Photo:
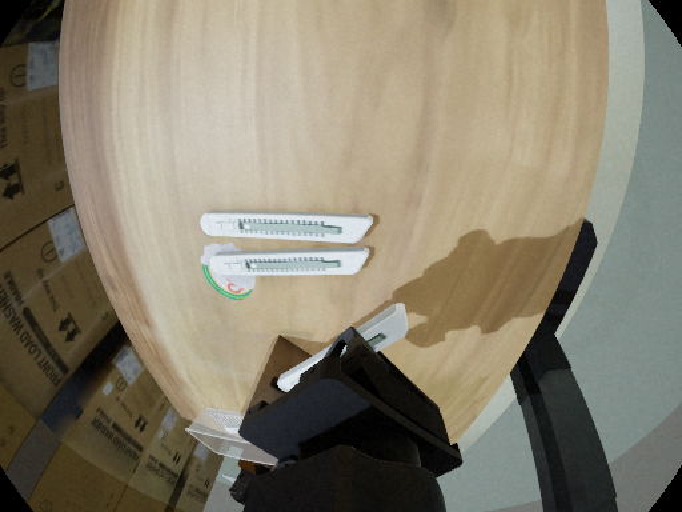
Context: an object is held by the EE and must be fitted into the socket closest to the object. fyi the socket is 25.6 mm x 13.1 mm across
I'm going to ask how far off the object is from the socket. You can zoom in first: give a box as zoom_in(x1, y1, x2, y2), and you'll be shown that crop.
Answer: zoom_in(210, 330, 350, 470)
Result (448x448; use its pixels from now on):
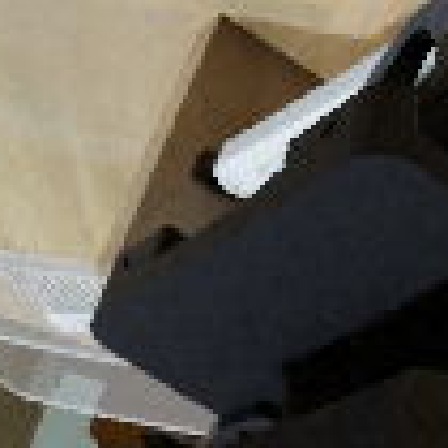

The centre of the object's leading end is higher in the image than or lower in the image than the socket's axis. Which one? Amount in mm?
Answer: lower, 0.3 mm

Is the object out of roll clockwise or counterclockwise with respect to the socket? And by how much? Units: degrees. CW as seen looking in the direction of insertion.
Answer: counterclockwise, 1°
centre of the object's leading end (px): [234, 179]
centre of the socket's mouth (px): [230, 181]
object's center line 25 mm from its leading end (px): [279, 156]
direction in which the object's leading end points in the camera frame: [-0.66, 0.58, 0.47]
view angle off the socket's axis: 36°
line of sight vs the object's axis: 36°
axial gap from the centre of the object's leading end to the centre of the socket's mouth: 6.1 mm
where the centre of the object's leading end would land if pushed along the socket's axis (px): [225, 185]
